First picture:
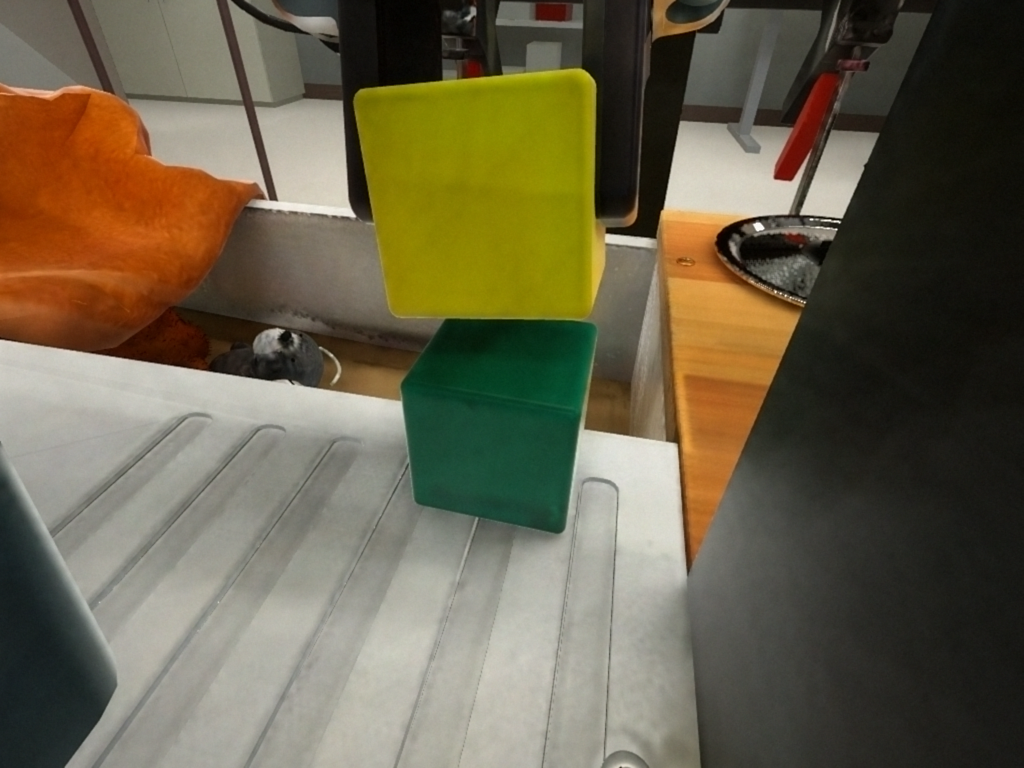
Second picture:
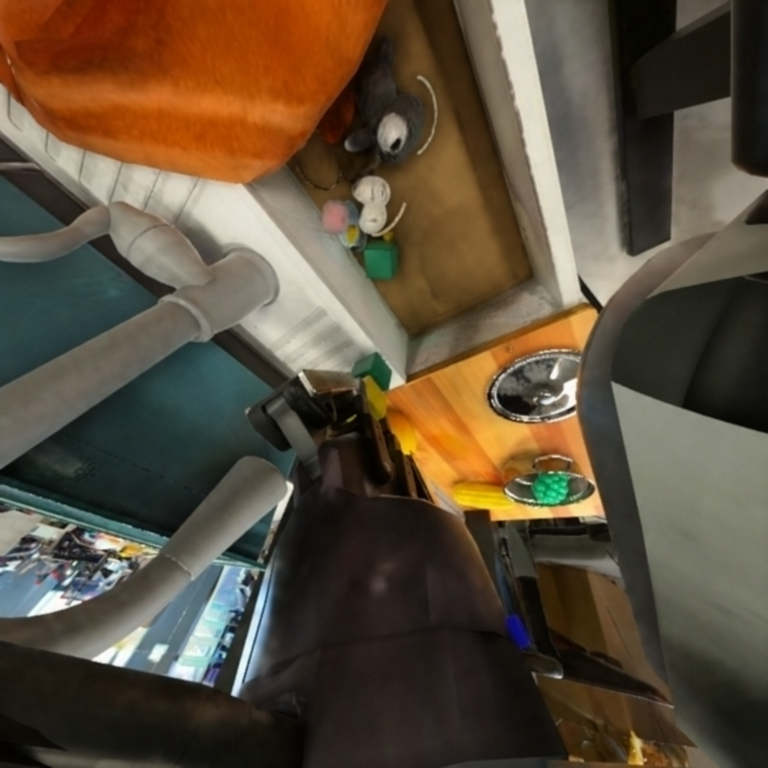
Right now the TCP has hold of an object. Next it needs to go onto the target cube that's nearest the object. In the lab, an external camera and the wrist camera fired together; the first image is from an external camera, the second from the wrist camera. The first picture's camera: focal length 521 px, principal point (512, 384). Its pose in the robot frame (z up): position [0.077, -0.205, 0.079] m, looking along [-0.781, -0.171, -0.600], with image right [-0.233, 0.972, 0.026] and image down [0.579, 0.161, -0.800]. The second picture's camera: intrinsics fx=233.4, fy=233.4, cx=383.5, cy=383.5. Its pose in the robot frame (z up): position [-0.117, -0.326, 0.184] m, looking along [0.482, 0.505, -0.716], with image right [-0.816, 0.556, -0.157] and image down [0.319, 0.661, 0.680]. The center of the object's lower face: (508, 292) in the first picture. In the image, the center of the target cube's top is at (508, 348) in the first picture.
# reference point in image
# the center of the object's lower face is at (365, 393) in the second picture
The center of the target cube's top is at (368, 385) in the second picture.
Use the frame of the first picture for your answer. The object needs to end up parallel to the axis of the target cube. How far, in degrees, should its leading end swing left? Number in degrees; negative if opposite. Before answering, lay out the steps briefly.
Leading end at (508, 292)
20 mm back along its center line: (500, 159)
If it were straight, that would be at (512, 163)
The difference has a component of 12.2 px left
At about 6.99 px/mm, that's 12.2 / 6.99 = 1.7 mm
Its tail end leans asin(1.7 / 20) = 5° that way, so its leading end points right
=> +5
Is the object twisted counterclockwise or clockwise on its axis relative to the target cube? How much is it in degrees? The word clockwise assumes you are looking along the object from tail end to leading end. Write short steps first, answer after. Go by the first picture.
Across its leading end, its midline runs from (425, 292) to (599, 292)
Matched to the target cube, that would run from (425, 292) to (599, 293)
So it's rolled about 1° counterclockwise
=> counterclockwise, 1°
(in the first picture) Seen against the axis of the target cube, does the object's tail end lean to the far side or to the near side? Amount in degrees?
far side, 12°
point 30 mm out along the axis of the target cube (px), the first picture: (512, 168)
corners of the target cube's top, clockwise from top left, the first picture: (454, 299), (600, 319), (580, 414), (395, 383)
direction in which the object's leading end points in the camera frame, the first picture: [0.06, 0.90, 0.42]
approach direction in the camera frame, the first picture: [-0.03, 0.80, 0.60]
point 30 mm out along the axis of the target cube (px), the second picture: (361, 409)
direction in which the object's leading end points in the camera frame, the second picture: [0.08, -0.52, 0.85]
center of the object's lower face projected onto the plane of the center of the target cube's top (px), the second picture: (368, 385)
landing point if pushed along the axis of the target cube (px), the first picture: (507, 348)
